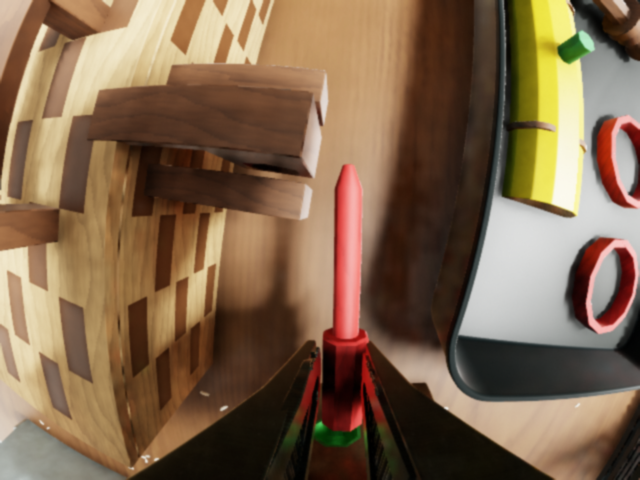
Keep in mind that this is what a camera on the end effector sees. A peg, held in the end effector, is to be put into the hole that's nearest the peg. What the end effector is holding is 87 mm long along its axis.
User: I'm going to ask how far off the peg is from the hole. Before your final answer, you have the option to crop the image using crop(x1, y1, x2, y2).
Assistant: crop(260, 270, 460, 470)
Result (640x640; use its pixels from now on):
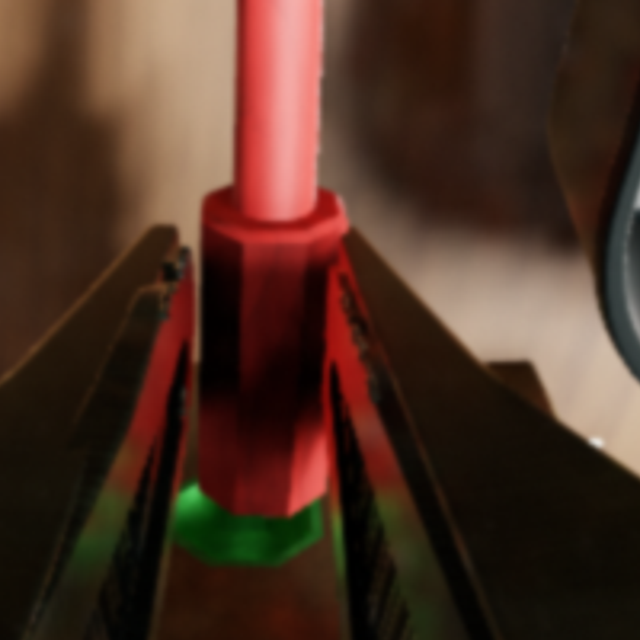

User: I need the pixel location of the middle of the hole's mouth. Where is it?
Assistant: (243, 514)

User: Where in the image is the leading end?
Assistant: (261, 480)

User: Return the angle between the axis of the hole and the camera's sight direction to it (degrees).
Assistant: 48°

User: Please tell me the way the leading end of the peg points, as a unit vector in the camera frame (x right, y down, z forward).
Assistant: [0.00, 0.99, 0.12]

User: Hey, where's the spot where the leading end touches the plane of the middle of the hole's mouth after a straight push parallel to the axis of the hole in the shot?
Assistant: (257, 525)

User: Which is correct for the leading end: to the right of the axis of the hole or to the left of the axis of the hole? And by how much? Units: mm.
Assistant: right, 1.8 mm

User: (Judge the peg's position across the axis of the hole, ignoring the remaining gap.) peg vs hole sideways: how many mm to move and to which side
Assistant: 1.8 mm, left

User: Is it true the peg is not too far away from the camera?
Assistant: Yes

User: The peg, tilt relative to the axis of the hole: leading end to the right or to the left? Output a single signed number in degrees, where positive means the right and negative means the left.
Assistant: +1
